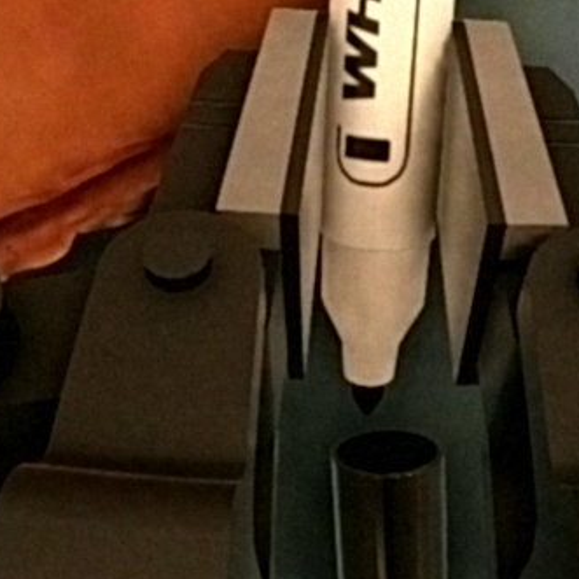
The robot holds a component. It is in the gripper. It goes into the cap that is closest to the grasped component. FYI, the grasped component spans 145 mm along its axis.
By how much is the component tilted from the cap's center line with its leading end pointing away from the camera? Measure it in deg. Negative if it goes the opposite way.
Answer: 10
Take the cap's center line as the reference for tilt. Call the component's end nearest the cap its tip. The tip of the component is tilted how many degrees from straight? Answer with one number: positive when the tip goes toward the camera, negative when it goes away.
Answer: -10°
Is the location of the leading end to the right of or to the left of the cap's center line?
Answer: left
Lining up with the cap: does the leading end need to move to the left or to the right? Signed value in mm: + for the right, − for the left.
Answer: 3
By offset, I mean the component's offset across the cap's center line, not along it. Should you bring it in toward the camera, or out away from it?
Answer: In toward the camera
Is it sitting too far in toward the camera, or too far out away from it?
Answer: Too far out away from it
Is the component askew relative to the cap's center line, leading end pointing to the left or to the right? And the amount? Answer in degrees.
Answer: left, 4 degrees
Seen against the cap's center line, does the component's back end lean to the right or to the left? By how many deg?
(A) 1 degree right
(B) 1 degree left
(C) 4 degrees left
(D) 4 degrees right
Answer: D
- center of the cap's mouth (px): [387, 450]
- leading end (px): [366, 411]
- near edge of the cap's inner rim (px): [388, 472]
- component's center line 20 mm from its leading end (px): [374, 276]
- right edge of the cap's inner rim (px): [436, 449]
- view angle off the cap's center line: 64 degrees
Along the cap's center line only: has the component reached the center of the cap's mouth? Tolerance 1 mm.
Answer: no
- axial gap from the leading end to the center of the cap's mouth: 5 mm
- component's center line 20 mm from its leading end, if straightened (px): [361, 267]
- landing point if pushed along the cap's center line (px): [368, 444]
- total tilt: 11 degrees
